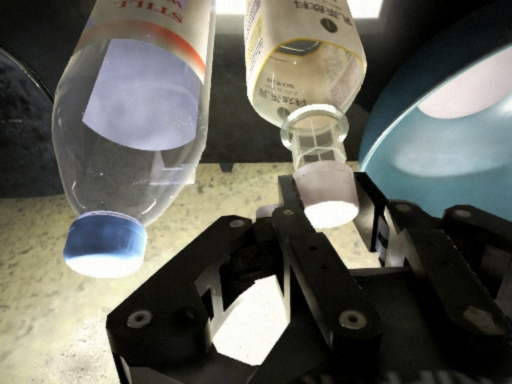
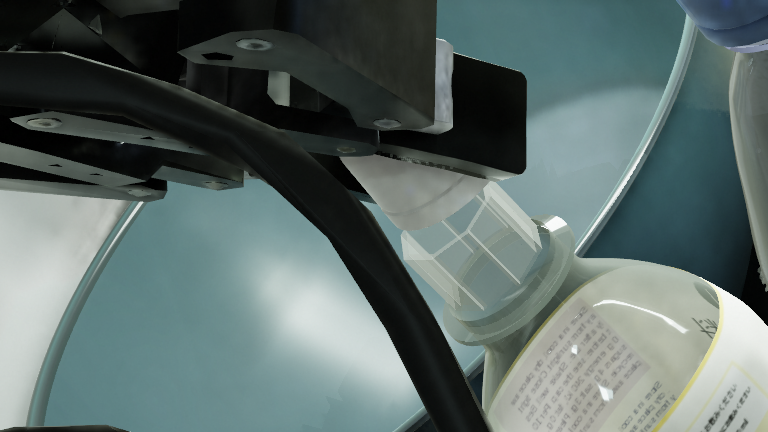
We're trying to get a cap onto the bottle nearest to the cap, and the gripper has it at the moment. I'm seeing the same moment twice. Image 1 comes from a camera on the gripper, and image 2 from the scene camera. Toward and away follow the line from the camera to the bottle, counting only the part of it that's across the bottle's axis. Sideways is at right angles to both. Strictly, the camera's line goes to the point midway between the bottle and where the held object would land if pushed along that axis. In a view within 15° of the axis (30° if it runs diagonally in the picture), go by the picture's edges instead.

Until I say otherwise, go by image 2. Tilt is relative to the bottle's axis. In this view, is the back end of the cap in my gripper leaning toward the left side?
No
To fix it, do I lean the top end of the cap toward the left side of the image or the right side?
Left side
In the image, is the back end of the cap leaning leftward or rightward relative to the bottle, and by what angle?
Rightward, 3°
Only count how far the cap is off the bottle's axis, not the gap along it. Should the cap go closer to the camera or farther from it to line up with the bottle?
Closer
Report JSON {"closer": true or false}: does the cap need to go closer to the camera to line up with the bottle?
{"closer": true}
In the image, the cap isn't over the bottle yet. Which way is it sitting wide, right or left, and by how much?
Right, 6.0 mm
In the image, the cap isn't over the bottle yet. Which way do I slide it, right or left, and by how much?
Left, 6.0 mm
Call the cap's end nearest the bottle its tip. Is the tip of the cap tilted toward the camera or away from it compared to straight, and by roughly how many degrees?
Toward the camera, 3°
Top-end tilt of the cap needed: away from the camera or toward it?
The top end needs tilting 3° toward the camera.
